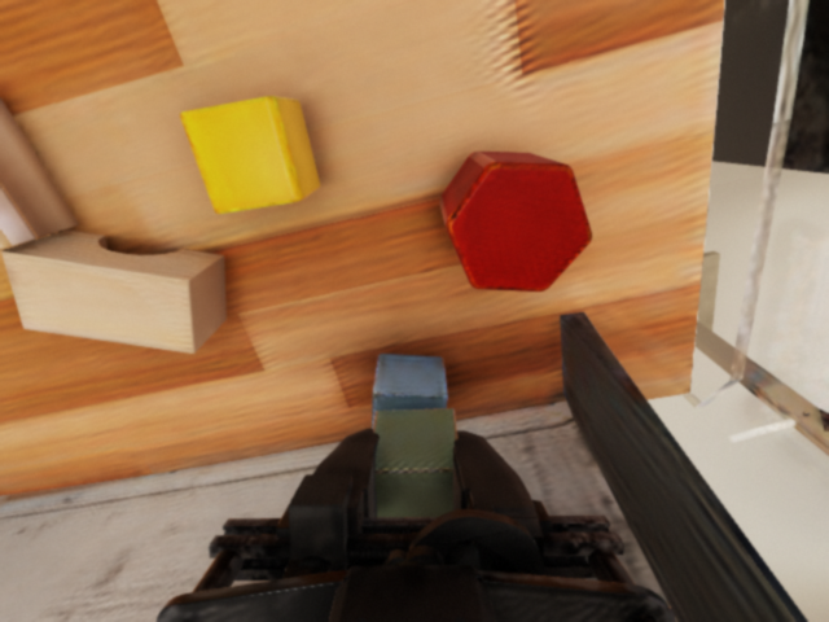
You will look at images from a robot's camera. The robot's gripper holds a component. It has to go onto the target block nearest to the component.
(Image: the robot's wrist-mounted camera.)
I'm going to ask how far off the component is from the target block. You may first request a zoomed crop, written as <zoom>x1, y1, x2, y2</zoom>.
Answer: <zoom>350, 340, 520, 510</zoom>
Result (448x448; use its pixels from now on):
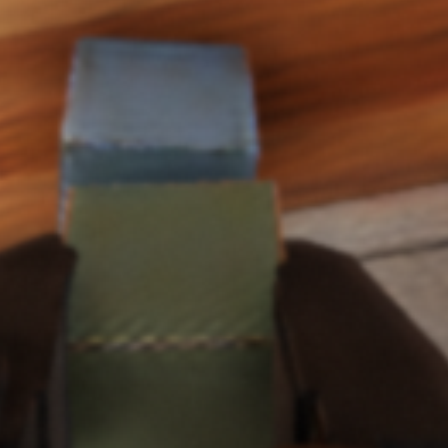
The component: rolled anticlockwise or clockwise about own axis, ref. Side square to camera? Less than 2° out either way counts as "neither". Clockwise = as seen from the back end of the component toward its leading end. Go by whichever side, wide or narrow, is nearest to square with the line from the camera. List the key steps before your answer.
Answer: Across its leading end, its midline runs from (77, 261) to (277, 255)
Square to the camera, that would run from (76, 256) to (277, 260)
So it's rolled about 4° anticlockwise
Answer: Anticlockwise
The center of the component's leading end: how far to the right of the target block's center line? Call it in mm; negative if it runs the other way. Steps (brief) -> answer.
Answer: Leading end at (176, 258), target block at (154, 222)
Gap along the axis ≈ 5.3 mm
Pushed straight on, it lands at (177, 233)
Its miss has a component of 23.0 px to the right
Scale that way ≈ 6.54 px/mm
Offset = 23.0 / 6.54 = 3.5 mm
Answer: +3.5
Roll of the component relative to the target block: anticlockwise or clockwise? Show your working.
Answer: Across its leading end, its midline runs from (77, 261) to (277, 255)
Matched to the target block, that would run from (76, 252) to (276, 264)
So it's rolled about 7° anticlockwise
Answer: Anticlockwise
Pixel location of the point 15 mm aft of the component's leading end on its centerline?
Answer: (175, 337)
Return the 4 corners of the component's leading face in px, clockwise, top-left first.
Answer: (68, 183), (276, 177), (278, 328), (85, 332)
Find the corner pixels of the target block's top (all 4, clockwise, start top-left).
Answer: (58, 139), (260, 150), (242, 299), (55, 289)
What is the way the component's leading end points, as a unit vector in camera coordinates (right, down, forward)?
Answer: [0.02, -0.43, 0.90]
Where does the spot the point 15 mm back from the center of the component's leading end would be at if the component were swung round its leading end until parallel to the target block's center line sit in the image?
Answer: (176, 337)
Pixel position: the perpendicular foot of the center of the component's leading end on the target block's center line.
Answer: (153, 247)
